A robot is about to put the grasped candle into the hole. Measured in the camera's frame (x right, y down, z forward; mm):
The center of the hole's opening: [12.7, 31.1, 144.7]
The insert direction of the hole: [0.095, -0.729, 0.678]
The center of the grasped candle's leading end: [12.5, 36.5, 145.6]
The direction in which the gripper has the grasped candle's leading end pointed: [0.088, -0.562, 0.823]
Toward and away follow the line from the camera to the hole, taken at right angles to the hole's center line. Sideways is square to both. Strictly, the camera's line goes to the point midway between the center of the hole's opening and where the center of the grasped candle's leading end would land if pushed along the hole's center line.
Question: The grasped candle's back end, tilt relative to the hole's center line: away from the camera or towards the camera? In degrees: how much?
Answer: 13 degrees towards
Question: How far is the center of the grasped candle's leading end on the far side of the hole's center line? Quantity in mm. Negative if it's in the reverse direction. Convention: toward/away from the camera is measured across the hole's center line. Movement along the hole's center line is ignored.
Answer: 4.3
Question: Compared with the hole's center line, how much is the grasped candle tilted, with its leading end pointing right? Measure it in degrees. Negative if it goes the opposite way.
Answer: -1
